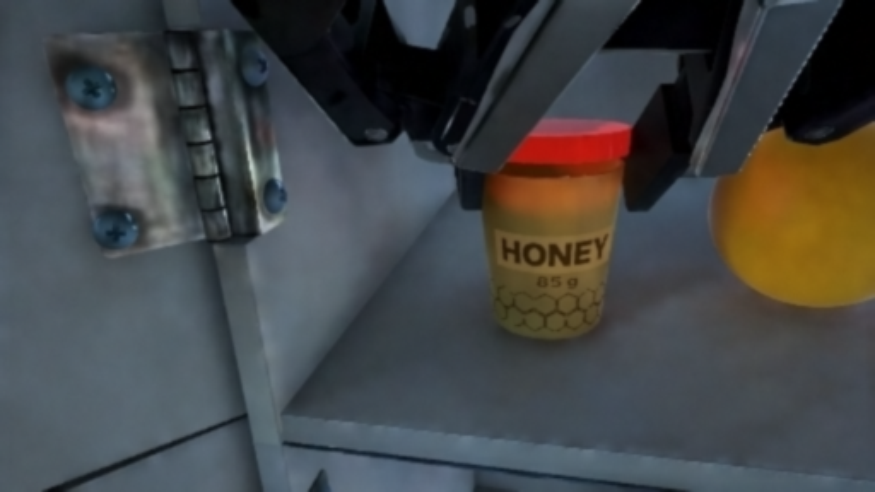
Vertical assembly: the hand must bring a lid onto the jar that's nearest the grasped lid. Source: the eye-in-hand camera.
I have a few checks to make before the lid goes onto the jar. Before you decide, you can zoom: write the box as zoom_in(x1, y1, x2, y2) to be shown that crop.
zoom_in(420, 20, 700, 300)
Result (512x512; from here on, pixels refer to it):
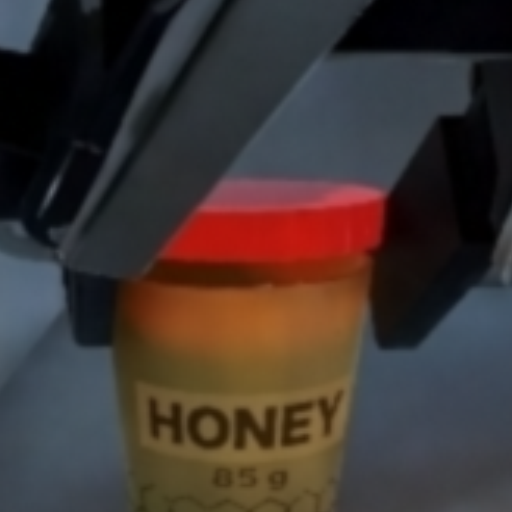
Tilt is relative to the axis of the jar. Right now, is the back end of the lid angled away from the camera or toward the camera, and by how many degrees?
Away from the camera, 1.7 degrees
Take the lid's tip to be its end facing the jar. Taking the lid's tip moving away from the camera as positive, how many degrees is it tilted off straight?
-1.7°
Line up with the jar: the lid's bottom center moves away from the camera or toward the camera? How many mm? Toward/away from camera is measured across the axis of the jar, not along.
Hard to tell from this view: probably between 10 mm toward and 1 mm away. A closer look or another angle would help.
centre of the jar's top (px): (234, 258)
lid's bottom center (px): (234, 237)
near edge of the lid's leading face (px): (234, 263)
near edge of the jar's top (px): (233, 289)
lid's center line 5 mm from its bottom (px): (235, 209)
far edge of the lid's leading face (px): (234, 218)
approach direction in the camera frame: [0.05, 0.94, 0.34]
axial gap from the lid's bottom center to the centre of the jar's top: 2 mm
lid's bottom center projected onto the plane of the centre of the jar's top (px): (234, 249)
